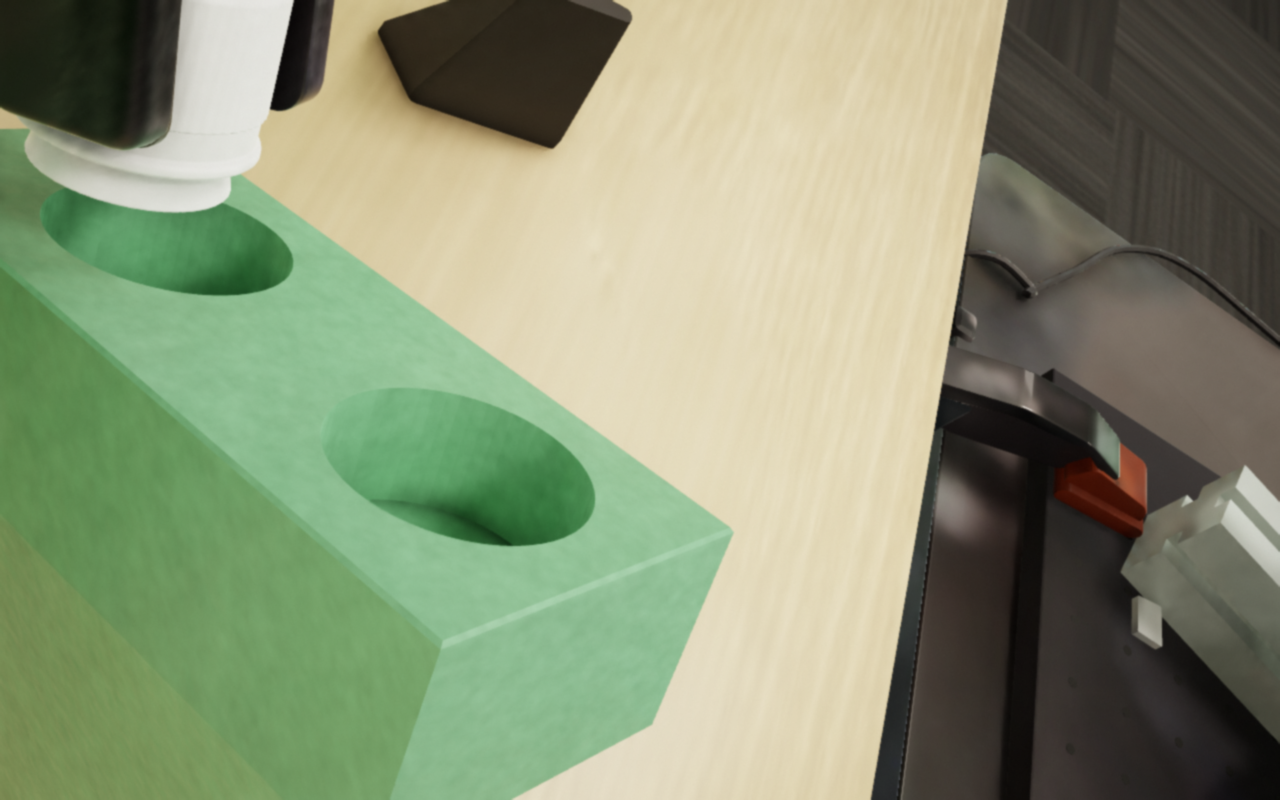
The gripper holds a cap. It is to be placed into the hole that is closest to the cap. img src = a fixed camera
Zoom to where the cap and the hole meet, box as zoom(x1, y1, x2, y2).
zoom(0, 0, 480, 480)
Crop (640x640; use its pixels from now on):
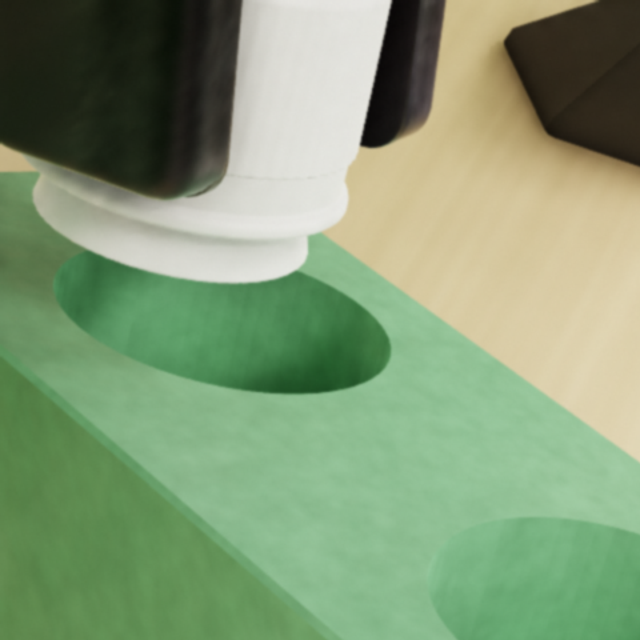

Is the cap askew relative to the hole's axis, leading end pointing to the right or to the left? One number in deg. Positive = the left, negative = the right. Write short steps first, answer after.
Leading end at (173, 223)
10 mm back along its center line: (192, 127)
If it were straight, that would be at (192, 127)
The difference has a component of 0.4 px to the right
At about 11.23 px/mm, that's 0.4 / 11.23 = 0.0 mm
Its rear end leans asin(0.0 / 10) = 0° that way
Answer: 0

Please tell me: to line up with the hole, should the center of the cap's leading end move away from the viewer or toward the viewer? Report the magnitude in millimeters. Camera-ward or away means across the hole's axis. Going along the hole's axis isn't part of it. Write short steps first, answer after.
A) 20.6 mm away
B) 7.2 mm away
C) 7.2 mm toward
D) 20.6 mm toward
Leading end at (173, 223), hole at (227, 314)
Gap along the axis ≈ 11.3 mm
Pushed straight in, it lands at (152, 328)
Its miss has a component of 29.6 px toward the viewer
Scale that way ≈ 4.12 px/mm
Offset = 29.6 / 4.12 = 7.2 mm
Answer: B

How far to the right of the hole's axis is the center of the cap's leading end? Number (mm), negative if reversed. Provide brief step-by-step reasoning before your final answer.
Leading end at (173, 223), hole at (227, 314)
Gap along the axis ≈ 11.3 mm
Pushed straight in, it lands at (152, 328)
Its miss has a component of 70.5 px to the left
Scale that way ≈ 10.46 px/mm
Offset = 70.5 / 10.46 = 6.7 mm
Answer: -6.7

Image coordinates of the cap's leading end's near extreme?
(160, 275)

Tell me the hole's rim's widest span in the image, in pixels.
344

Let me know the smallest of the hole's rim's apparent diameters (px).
134

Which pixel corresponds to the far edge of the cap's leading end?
(184, 177)

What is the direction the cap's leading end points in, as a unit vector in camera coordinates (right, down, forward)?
[-0.32, 0.85, 0.42]
